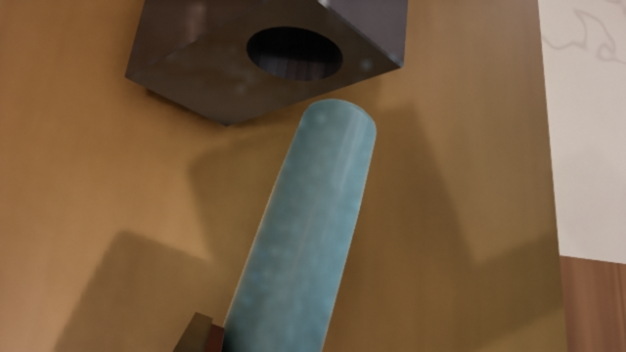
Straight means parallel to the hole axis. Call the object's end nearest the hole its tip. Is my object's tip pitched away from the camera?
Yes.

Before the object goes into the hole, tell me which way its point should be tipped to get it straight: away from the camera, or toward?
Toward

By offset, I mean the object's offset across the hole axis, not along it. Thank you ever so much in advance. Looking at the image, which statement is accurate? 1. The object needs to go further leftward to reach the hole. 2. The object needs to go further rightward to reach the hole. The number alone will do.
1

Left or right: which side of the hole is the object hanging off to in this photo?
right

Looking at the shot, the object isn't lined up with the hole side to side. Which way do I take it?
Left

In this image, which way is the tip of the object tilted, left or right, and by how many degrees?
Right, 10 degrees
